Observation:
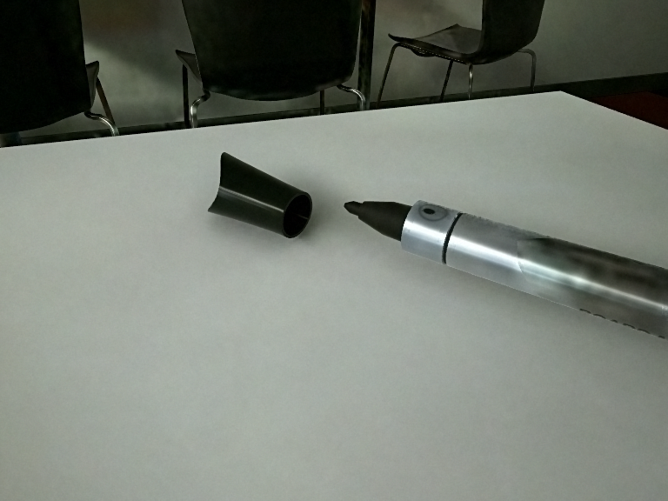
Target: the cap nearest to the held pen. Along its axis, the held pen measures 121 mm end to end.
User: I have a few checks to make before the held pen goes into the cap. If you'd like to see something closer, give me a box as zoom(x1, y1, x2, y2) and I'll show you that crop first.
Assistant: zoom(210, 120, 430, 340)
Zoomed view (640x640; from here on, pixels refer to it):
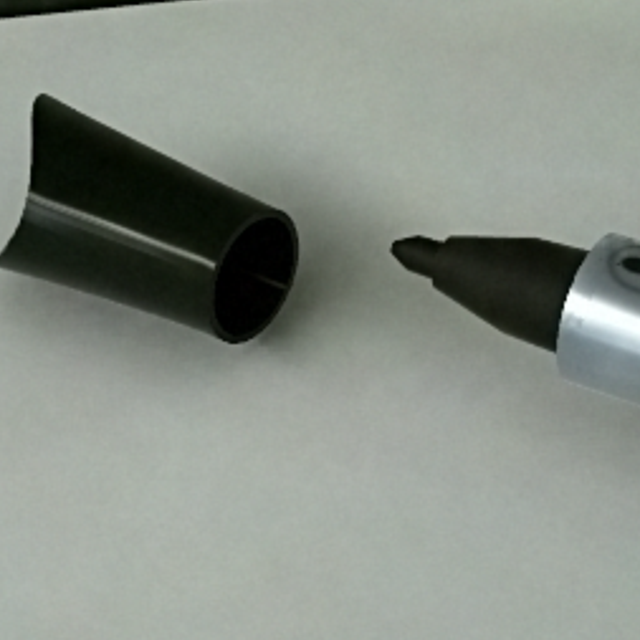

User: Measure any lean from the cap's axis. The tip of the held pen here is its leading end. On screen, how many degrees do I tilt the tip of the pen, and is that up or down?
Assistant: 4°, up

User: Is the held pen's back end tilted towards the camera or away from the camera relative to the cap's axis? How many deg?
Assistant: 1 degree towards

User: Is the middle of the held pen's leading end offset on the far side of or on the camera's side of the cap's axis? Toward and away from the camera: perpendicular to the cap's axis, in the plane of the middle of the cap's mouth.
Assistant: Far side

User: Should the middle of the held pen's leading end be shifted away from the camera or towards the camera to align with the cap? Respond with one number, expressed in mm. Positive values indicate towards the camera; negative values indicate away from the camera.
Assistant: 5

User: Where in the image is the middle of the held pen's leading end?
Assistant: [392, 246]

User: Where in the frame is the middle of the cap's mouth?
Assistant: [254, 277]

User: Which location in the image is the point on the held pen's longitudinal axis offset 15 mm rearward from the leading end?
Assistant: [515, 284]

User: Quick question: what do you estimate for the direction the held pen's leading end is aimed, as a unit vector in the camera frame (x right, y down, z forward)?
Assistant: [-0.83, -0.31, 0.47]

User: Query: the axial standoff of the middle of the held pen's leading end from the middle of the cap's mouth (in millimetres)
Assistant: 11

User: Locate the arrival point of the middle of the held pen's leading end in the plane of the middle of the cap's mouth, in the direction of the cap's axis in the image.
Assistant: [308, 213]

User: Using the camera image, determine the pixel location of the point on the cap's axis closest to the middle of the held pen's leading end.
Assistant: [339, 313]

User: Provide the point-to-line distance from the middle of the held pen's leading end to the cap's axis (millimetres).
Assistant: 10
